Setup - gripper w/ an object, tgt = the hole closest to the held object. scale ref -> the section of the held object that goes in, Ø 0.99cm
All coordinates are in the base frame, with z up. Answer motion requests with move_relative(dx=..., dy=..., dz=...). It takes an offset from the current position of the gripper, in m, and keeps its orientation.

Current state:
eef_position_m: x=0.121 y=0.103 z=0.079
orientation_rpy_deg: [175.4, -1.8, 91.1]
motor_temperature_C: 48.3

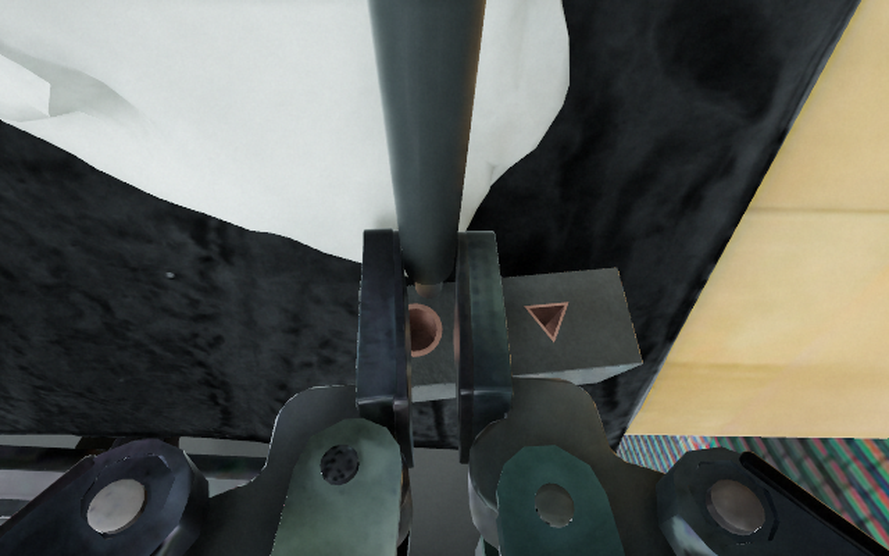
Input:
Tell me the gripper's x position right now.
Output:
0.121
